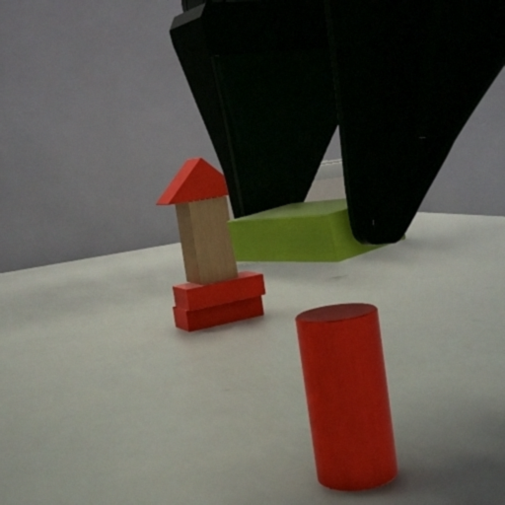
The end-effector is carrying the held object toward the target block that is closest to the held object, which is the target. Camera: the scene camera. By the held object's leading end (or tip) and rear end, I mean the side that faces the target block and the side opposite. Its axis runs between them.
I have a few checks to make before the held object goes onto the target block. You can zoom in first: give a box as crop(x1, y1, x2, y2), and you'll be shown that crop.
crop(200, 160, 500, 460)
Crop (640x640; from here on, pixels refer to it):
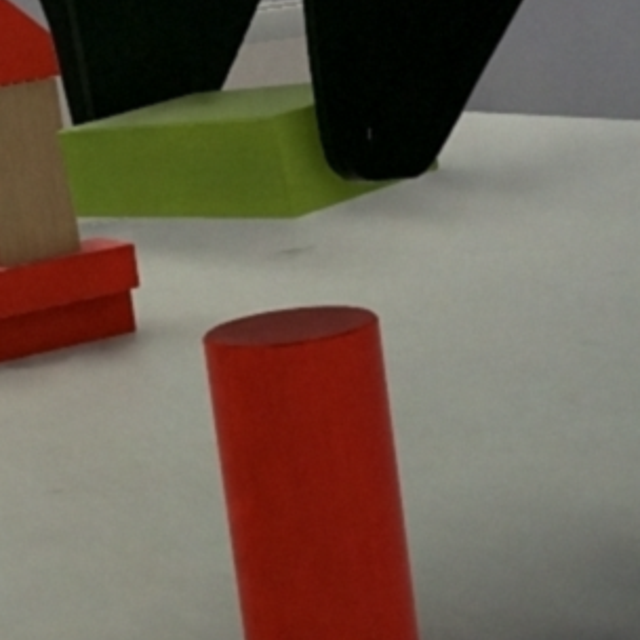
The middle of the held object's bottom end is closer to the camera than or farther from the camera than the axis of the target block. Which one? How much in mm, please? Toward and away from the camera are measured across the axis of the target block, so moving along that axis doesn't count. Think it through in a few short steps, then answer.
Leading end at (247, 195), target block at (289, 324)
Gap along the axis ≈ 18.5 mm
Pushed straight on, it lands at (265, 325)
Its miss has a component of 1.9 px farther from the camera
Scale that way ≈ 1.4 px/mm
Offset = 1.9 / 1.4 = 1.4 mm
Answer: Farther, 1.4 mm
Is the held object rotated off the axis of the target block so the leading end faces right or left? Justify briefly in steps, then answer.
Leading end at (247, 195)
10 mm back along its center line: (233, 125)
If it were straight, that would be at (238, 124)
The difference has a component of 5.1 px left
At about 7.28 px/mm, that's 5.1 / 7.28 = 0.7 mm
Its rear end leans asin(0.7 / 10) = 4° that way, so its leading end points right
Answer: Right
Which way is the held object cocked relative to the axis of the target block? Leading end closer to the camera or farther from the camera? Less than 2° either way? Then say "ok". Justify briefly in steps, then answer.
If it were straight, the held object would be seen about 83° from end-on
It's seen about 82° from end-on
Its rear end leans 83 - 82 = 1° closer to the camera, so its leading end points farther from the camera
Answer: ok
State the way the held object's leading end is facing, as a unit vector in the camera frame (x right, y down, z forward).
[0.21, 0.97, 0.13]
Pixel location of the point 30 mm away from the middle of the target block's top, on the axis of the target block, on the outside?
(261, 110)
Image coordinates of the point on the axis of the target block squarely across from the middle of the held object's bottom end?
(272, 193)
